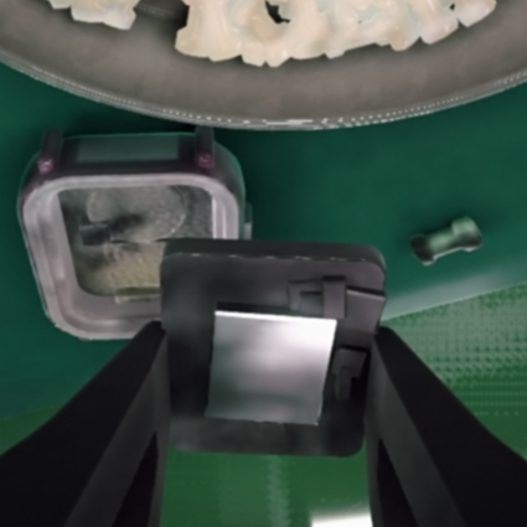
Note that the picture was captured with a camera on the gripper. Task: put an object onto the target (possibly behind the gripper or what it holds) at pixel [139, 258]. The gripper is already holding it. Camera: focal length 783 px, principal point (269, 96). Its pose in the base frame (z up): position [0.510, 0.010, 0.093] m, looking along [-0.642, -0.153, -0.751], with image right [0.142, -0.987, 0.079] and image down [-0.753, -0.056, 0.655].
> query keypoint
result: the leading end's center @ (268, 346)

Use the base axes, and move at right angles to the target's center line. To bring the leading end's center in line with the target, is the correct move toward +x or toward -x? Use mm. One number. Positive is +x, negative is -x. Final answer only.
-11
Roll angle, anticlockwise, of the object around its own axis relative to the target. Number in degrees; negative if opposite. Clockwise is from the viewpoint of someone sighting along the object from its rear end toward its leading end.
-1
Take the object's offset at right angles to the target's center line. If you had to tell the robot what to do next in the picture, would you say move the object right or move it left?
I'd say move it left.
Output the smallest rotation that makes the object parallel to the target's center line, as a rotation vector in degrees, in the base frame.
[7, -12, 0]
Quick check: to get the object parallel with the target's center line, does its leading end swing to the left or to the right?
Left
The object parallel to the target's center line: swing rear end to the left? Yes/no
No
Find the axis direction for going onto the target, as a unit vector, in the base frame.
[0.00, 0.00, -1.00]
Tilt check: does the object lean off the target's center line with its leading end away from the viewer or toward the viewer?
Away
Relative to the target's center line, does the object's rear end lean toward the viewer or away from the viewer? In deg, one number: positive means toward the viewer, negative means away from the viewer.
+12
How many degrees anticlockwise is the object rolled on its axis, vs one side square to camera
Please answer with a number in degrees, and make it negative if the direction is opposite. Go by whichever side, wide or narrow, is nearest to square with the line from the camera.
-1
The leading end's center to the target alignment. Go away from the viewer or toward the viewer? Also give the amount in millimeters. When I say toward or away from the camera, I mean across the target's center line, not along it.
10 mm away
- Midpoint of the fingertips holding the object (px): (268, 358)
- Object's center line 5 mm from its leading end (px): (268, 374)
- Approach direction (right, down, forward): [-0.08, -0.66, 0.75]
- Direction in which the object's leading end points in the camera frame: [0.01, -0.48, 0.88]
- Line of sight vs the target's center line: 53 degrees
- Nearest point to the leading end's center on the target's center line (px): (131, 387)
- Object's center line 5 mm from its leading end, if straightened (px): (271, 379)
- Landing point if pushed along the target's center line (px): (257, 218)
